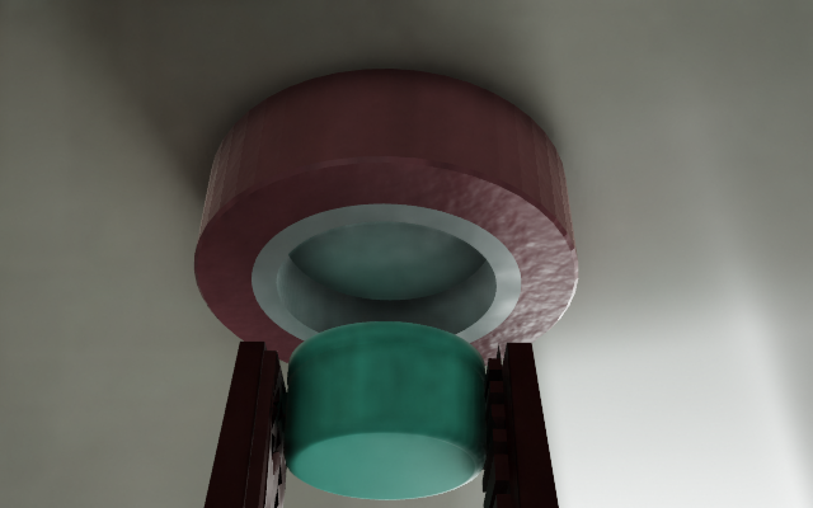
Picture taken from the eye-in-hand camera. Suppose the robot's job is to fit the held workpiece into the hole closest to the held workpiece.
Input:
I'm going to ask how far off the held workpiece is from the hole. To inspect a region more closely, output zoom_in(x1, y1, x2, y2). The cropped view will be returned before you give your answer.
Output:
zoom_in(220, 98, 630, 508)
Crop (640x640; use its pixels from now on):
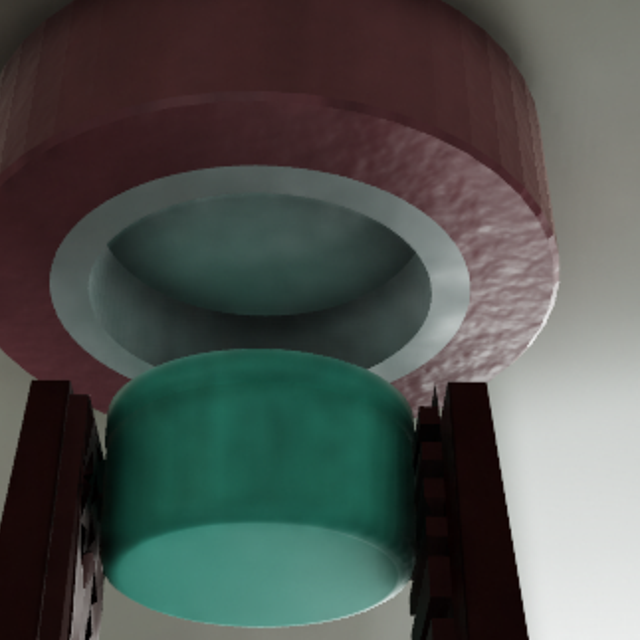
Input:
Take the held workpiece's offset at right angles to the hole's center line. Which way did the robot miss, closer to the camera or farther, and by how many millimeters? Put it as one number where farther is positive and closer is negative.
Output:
+11.1 mm
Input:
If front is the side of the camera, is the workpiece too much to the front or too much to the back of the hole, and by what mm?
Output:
Too much to the back, 11.1 mm.
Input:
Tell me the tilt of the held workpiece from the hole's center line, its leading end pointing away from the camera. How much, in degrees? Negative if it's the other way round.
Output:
-2
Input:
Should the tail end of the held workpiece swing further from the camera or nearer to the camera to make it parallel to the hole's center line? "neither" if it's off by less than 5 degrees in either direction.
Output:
neither
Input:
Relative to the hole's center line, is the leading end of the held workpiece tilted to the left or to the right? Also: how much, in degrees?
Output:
0 degrees
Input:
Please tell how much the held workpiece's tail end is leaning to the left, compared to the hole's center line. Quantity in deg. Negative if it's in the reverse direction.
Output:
0
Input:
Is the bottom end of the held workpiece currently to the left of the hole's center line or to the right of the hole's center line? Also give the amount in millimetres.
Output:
right, 0.3 mm
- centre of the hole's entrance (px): (260,301)
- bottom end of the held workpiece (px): (260,426)
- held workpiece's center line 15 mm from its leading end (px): (258,558)
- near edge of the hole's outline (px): (262,193)
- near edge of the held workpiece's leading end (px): (262,348)
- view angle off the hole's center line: 55 degrees
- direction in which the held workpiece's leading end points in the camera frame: [0.00, -0.82, 0.57]
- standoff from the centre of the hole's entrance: 8.8 mm
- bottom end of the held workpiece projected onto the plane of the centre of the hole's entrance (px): (262,357)
